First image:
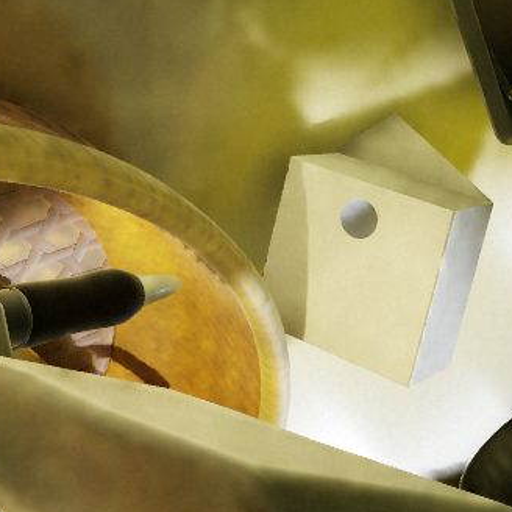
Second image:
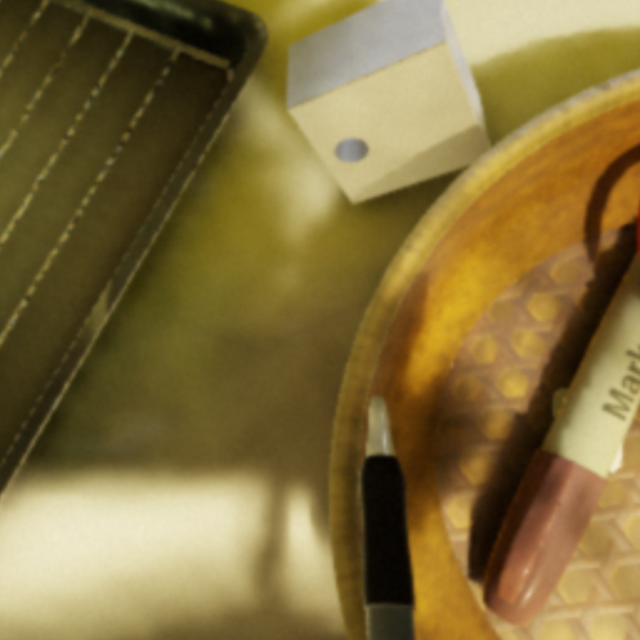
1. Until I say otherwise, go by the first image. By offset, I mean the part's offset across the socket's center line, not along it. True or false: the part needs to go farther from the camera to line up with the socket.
True
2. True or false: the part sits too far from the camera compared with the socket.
False
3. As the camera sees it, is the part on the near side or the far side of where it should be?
the near side
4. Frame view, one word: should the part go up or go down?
up
